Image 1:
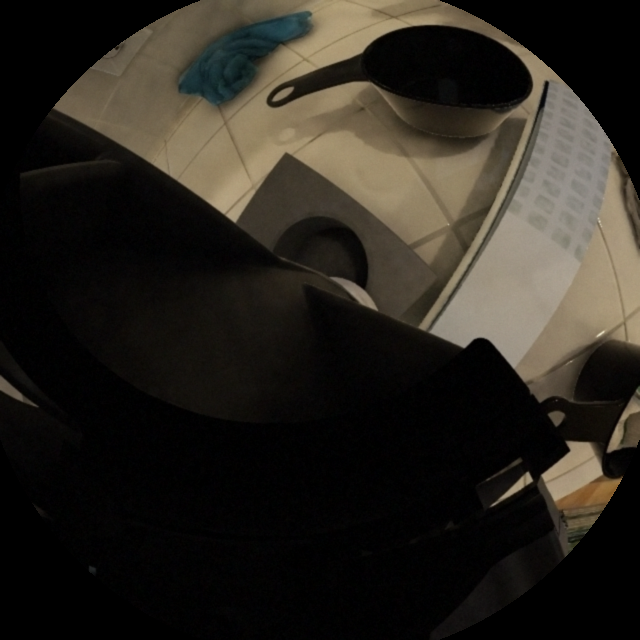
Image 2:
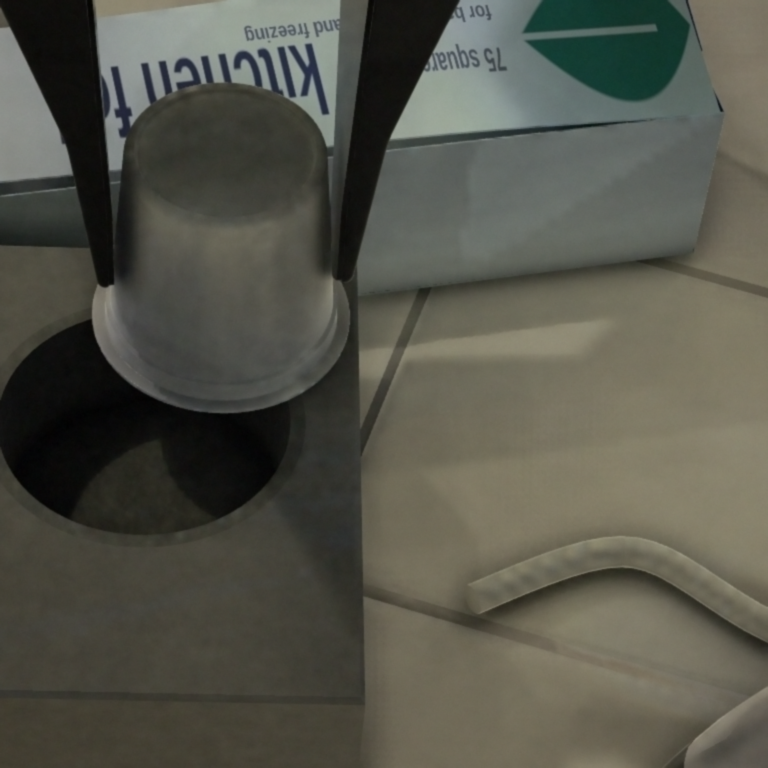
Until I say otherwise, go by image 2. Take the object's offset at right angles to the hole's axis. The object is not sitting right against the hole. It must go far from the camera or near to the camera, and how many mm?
Near to the camera, by 27.1 mm.
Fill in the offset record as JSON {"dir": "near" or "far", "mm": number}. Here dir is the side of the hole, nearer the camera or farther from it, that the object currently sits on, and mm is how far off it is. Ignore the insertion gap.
{"dir": "far", "mm": 27.1}
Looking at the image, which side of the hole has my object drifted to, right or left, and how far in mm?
Right, 14.8 mm
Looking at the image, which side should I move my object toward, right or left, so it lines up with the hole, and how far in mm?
Left, 14.8 mm
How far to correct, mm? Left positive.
14.8 mm
